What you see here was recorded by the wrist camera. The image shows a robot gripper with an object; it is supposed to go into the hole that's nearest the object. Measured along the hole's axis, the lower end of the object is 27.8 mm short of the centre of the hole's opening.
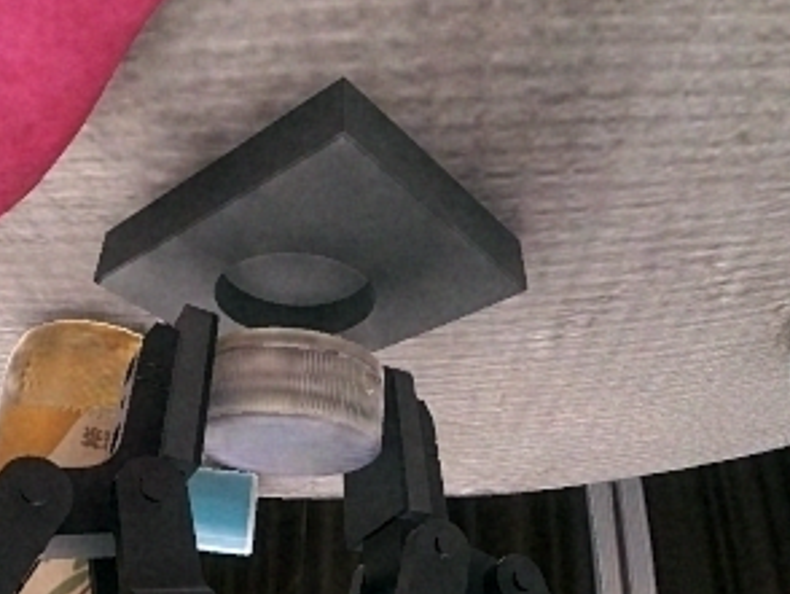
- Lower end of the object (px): [289, 372]
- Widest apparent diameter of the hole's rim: 161 px
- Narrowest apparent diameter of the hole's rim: 85 px
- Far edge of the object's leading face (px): [287, 408]
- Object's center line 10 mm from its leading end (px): [286, 415]
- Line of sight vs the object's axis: 64°
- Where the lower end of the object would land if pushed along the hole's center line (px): [296, 266]
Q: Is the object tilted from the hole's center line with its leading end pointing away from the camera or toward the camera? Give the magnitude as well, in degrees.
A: 0°
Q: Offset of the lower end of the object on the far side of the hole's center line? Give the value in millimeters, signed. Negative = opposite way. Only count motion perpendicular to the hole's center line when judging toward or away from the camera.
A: -14.7
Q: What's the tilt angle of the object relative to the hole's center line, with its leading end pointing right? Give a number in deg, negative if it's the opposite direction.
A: 1
